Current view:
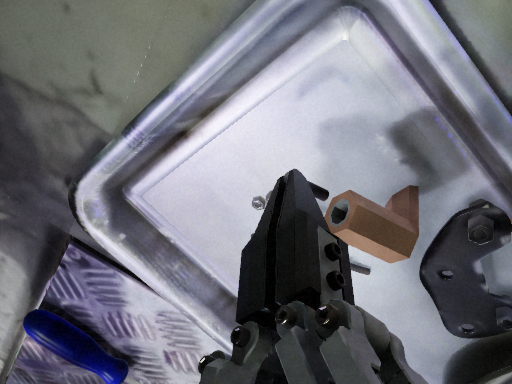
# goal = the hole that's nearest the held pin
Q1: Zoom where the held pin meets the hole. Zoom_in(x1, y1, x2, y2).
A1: zoom_in(260, 130, 360, 230)
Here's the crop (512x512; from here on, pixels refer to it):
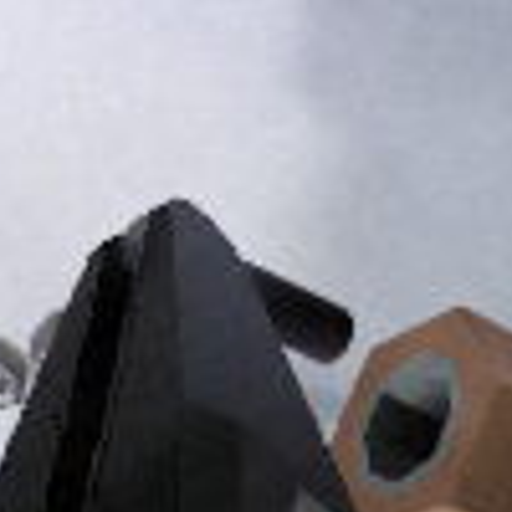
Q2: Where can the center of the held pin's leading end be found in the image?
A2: [335, 337]
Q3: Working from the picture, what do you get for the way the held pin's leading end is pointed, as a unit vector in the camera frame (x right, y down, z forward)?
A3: [0.80, 0.35, 0.50]
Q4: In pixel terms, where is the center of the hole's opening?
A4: [406, 422]
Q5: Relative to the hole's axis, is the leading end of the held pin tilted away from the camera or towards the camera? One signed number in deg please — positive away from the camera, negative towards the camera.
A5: 4.5
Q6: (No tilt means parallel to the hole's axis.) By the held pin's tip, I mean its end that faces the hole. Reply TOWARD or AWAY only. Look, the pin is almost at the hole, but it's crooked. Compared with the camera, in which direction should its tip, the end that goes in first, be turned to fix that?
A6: TOWARD
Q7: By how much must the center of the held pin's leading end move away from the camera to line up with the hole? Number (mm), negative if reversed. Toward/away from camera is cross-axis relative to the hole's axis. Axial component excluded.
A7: -3
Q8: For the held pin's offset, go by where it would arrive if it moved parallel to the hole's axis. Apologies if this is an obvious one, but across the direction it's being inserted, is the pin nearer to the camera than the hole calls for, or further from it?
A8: further
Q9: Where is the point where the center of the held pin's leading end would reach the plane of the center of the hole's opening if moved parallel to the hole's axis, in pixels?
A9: [403, 371]
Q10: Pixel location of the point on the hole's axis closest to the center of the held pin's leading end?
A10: [336, 388]
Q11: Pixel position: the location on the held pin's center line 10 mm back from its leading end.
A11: [237, 290]
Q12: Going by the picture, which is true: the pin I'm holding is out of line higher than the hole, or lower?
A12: higher
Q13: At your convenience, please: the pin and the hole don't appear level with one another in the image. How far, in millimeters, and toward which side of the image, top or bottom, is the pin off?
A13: Toward the top, 3 mm
